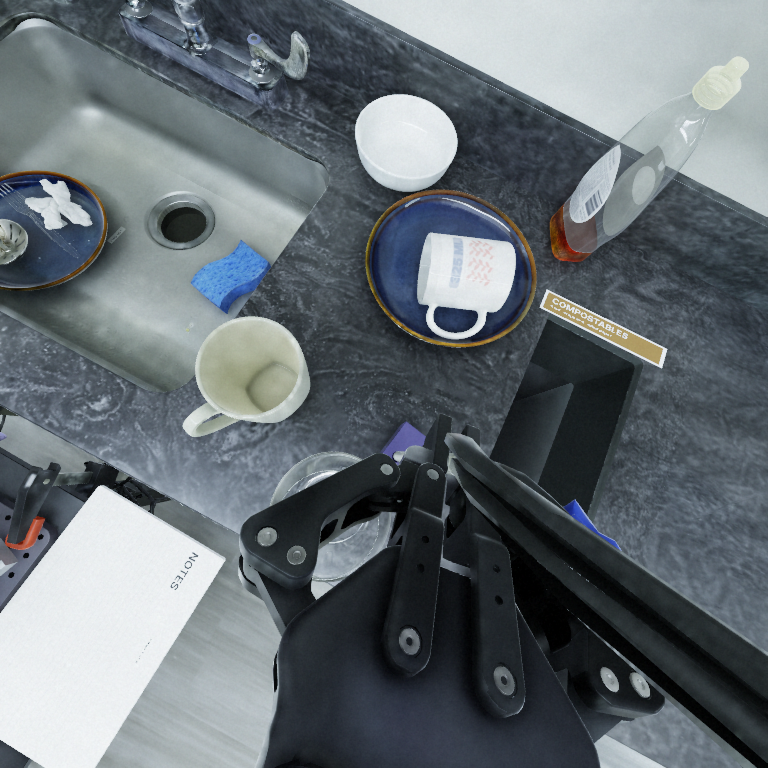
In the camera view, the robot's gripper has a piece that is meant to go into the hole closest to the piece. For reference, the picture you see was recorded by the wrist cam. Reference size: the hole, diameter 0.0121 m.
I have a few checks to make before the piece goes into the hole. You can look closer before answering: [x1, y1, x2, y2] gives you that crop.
[340, 400, 440, 500]
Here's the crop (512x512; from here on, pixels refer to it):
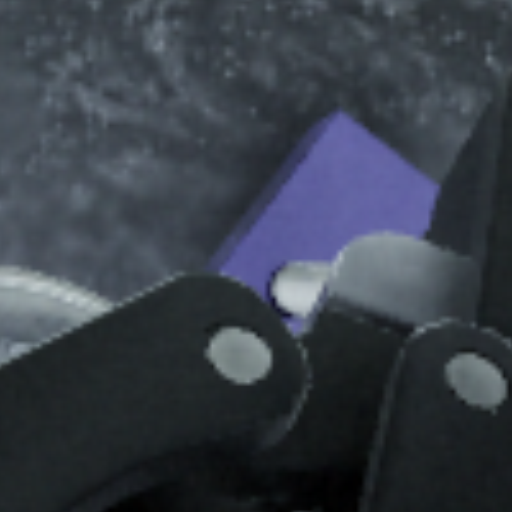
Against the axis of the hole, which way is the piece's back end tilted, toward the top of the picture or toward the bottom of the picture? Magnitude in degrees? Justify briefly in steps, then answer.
Leading end at [298, 288]
20 mm back along its center line: [311, 290]
If it were straight, that would be at [312, 288]
The difference has a component of 2.0 px toward the bottom of the picture
At about 5.29 px/mm, that's 2.0 / 5.29 = 0.4 mm
Its back end leans asin(0.4 / 20) = 1° that way, so its leading end points toward the top of the picture
So: 1 degree down
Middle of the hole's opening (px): [296, 291]
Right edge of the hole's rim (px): [324, 291]
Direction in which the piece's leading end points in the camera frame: [-0.08, 0.20, 0.98]
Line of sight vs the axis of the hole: 8 degrees
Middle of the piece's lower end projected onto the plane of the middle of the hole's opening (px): [294, 288]
